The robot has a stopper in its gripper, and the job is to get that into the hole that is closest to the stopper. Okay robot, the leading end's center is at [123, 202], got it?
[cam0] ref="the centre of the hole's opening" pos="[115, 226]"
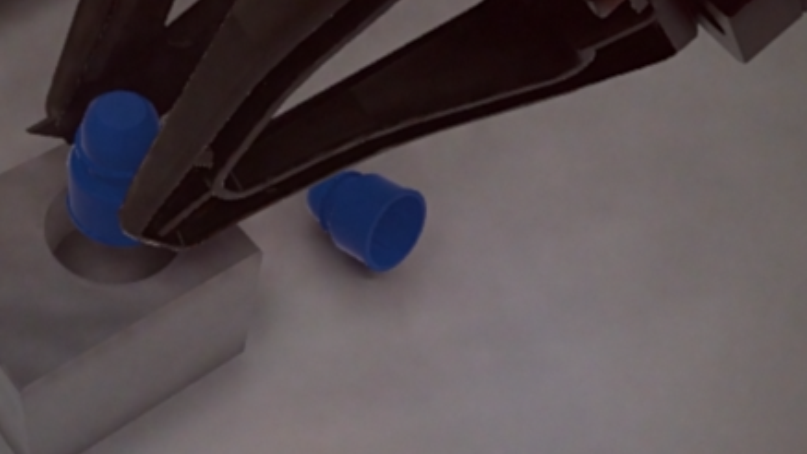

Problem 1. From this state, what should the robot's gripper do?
It's lined up and straight, so guide it straight in.
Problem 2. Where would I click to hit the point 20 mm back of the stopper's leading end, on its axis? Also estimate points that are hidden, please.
[121, 110]
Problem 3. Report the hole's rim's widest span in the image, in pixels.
141 px
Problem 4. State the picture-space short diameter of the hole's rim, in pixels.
112 px
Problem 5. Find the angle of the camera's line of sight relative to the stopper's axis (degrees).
37.9 deg
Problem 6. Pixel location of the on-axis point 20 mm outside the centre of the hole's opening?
[114, 138]
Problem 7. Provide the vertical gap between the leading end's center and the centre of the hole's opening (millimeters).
4 mm
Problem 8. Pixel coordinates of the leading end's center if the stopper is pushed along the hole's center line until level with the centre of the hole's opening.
[123, 219]
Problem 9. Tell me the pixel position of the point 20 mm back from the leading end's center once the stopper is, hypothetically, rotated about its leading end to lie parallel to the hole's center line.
[123, 109]
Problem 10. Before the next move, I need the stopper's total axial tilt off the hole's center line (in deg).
0.9 deg
